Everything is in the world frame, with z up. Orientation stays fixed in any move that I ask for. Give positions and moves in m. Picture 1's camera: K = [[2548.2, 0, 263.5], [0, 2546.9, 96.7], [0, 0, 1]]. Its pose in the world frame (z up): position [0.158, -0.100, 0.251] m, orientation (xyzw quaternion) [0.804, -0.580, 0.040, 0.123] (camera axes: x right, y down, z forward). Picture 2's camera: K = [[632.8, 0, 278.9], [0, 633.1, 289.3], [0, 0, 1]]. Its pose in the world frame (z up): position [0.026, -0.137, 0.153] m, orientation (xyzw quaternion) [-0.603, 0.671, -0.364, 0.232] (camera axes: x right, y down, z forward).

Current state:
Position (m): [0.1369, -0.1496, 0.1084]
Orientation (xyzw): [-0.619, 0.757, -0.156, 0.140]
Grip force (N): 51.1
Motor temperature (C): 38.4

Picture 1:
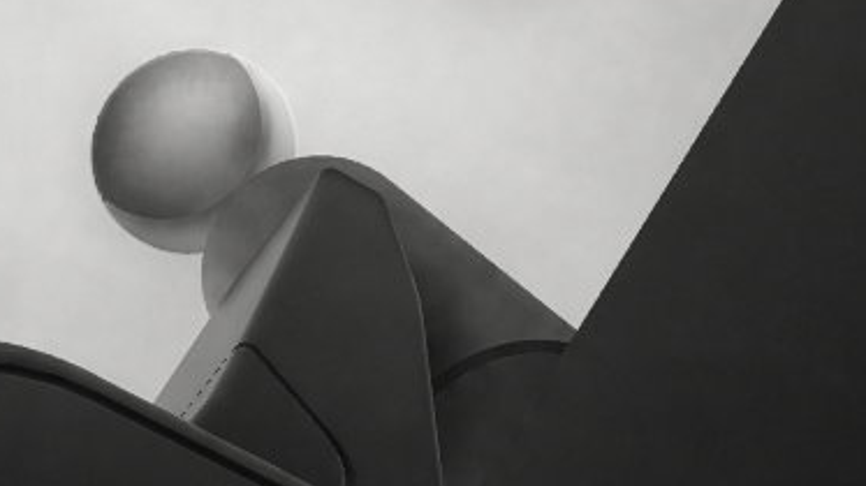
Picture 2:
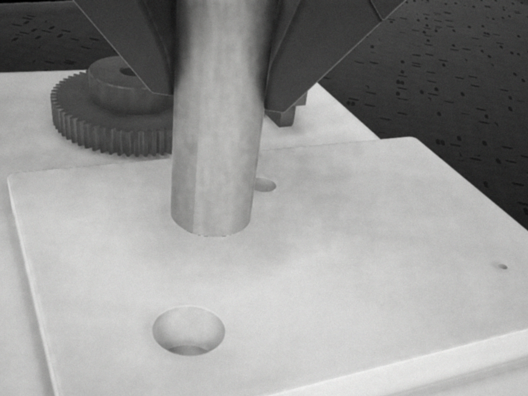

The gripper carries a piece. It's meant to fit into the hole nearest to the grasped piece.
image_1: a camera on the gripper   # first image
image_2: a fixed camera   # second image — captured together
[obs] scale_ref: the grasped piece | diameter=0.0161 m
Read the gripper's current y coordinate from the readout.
-0.1496
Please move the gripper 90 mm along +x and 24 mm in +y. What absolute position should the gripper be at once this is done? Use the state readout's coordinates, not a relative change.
[0.2269, -0.1256, 0.1084]
